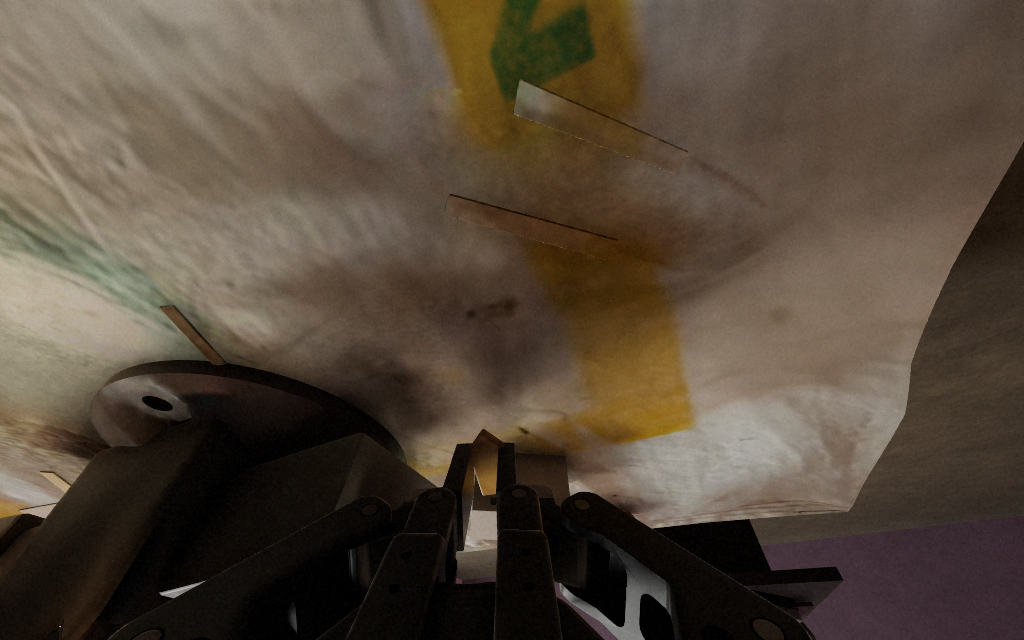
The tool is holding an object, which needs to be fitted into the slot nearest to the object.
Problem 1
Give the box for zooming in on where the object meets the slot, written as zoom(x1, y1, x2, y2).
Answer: zoom(450, 440, 550, 540)
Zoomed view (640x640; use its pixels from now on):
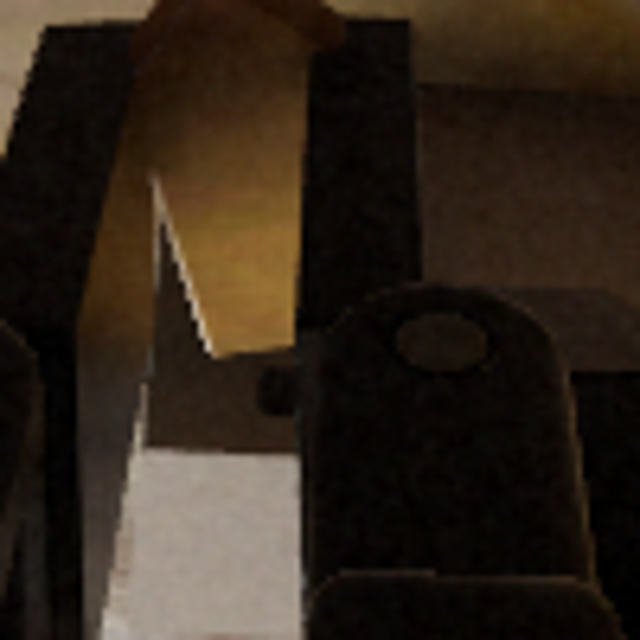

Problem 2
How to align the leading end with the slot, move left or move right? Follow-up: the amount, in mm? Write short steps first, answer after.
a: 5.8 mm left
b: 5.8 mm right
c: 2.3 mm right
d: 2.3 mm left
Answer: Leading end at (285, 329), slot at (341, 394)
Gap along the axis ≈ 13.4 mm
Pushed straight in, it lands at (274, 395)
Its miss has a component of 65.9 px left
Scale that way ≈ 11.45 px/mm
Offset = 65.9 / 11.45 = 5.8 mm
Final answer: b

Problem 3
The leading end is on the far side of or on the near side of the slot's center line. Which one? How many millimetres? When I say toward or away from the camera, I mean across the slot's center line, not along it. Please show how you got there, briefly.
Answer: Leading end at (285, 329), slot at (341, 394)
Gap along the axis ≈ 13.4 mm
Pushed straight in, it lands at (274, 395)
Its miss has a component of 14.3 px to the near side
Scale that way ≈ 11.81 px/mm
Offset = 14.3 / 11.81 = 1.2 mm
Final answer: 1.2 mm to the near side

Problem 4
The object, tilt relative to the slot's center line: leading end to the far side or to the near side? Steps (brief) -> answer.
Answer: If it were straight, the object would be seen about 23° from end-on
It's seen about 16° from end-on
Its tail end leans 23 - 16 = 7° to the near side, so its leading end points to the far side
Final answer: far side

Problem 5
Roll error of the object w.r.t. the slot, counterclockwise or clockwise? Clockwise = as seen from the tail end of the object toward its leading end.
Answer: counterclockwise

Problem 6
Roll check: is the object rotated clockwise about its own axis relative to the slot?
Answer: no

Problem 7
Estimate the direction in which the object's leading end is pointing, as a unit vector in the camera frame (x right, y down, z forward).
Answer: [0.02, 0.65, 0.76]

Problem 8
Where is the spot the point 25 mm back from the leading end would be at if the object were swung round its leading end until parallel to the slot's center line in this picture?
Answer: (308, 190)
